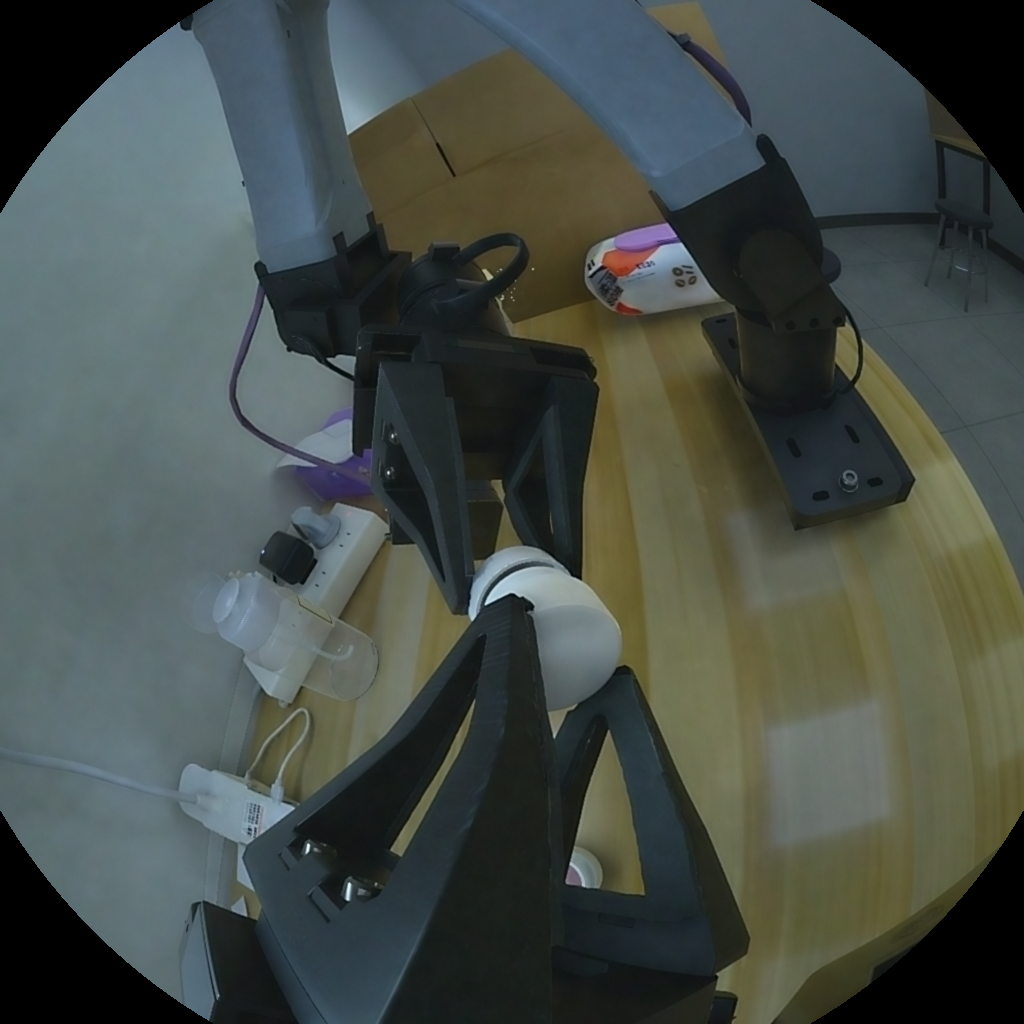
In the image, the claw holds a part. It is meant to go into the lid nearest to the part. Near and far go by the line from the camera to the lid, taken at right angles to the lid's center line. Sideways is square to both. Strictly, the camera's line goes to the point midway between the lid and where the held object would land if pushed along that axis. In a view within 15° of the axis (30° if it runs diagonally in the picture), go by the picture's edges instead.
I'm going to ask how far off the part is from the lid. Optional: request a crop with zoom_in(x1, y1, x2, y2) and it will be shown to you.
zoom_in(440, 510, 640, 710)
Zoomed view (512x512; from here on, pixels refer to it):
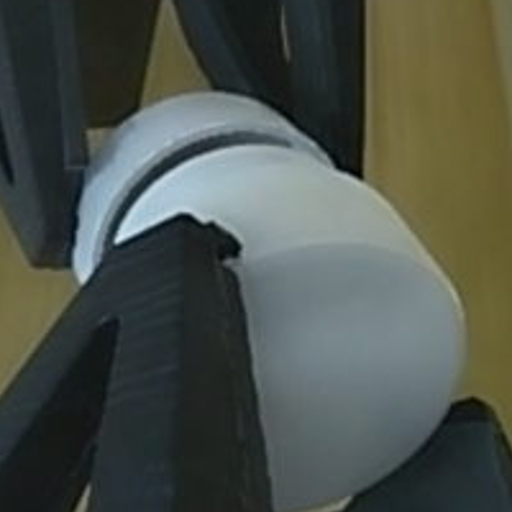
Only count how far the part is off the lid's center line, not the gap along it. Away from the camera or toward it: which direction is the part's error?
Toward the camera.
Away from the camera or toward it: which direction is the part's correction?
Away from the camera.
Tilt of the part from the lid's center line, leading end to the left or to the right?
Right
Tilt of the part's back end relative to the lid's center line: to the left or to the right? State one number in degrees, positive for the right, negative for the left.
-9
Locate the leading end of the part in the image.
(239, 261)
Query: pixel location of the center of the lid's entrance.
(224, 251)
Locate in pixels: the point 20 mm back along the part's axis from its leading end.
(291, 370)
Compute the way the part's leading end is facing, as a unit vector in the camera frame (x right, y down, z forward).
[-0.20, -0.31, 0.93]
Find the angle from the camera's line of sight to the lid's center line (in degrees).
37°
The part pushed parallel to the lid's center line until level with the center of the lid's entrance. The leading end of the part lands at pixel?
(210, 227)
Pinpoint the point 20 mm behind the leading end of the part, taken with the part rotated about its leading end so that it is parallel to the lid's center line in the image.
(322, 356)
